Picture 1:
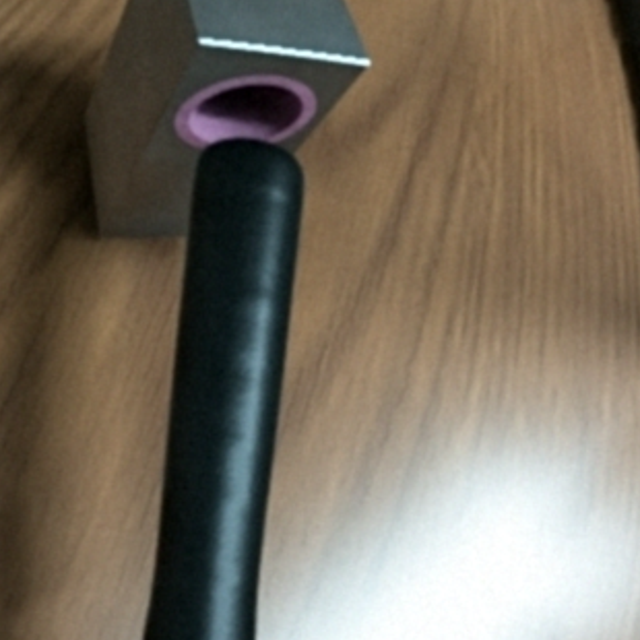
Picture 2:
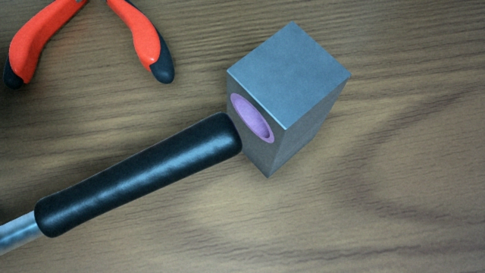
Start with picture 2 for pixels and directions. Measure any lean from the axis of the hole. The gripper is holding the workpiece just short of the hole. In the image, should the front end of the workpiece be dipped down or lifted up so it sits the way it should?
up

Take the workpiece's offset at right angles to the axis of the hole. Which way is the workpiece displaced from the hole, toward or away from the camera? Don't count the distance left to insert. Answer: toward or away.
away

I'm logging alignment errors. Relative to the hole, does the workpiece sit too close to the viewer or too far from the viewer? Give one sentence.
It sits too far from the viewer.

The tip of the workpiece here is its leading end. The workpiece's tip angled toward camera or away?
toward

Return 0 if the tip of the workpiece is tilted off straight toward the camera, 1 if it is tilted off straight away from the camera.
0

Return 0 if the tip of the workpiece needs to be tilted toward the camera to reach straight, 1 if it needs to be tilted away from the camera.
1
